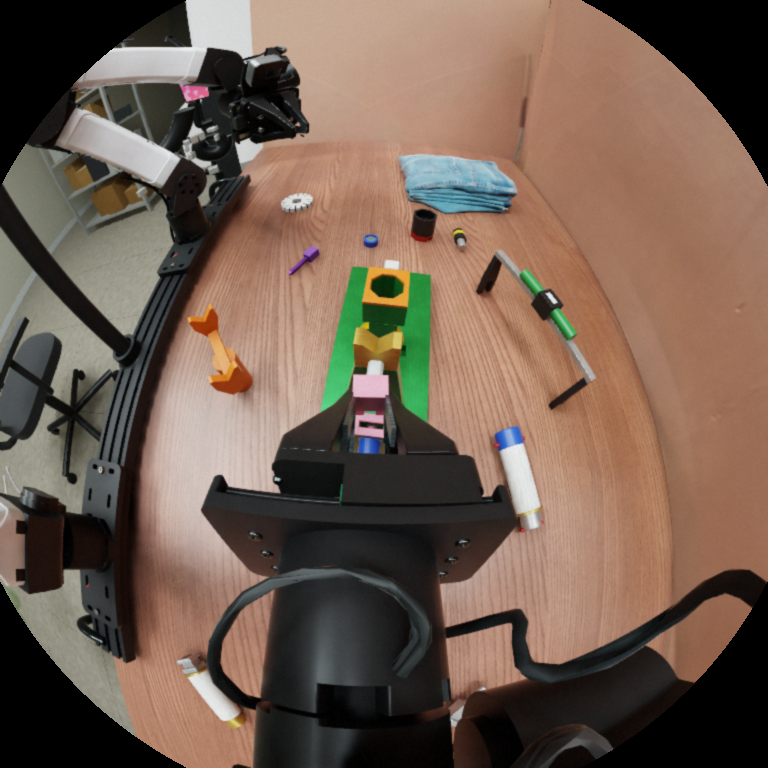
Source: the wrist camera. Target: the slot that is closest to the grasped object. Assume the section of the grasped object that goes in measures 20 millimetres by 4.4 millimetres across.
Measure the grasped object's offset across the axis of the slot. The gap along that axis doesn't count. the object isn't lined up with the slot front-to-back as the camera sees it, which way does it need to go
back, away from the camera
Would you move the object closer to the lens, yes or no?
No
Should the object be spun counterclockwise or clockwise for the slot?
Clockwise
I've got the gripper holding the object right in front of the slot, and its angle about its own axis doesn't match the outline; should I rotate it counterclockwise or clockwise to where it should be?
Rotate it 6° clockwise.
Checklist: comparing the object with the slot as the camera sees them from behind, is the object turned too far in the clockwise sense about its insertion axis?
No
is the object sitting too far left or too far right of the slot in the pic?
too far left
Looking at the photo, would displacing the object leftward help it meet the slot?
No
